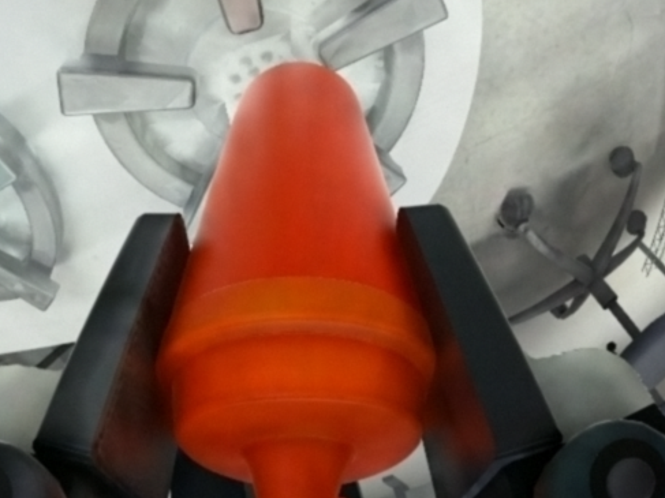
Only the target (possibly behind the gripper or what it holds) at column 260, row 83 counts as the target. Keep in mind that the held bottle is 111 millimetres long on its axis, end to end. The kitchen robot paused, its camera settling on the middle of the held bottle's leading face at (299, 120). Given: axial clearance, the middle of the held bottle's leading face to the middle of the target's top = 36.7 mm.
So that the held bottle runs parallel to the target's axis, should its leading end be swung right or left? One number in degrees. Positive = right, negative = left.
-9
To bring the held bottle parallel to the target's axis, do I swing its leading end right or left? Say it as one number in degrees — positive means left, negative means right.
9
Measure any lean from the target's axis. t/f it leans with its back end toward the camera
true
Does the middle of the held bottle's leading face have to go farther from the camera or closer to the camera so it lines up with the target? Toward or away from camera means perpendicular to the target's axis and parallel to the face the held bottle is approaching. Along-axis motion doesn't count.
farther
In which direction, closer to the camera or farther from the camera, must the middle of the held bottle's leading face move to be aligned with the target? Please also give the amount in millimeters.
1 mm farther
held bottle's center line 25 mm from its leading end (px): (299, 163)
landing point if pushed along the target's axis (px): (280, 73)
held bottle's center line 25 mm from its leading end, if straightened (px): (317, 168)
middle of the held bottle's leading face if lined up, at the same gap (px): (272, 132)
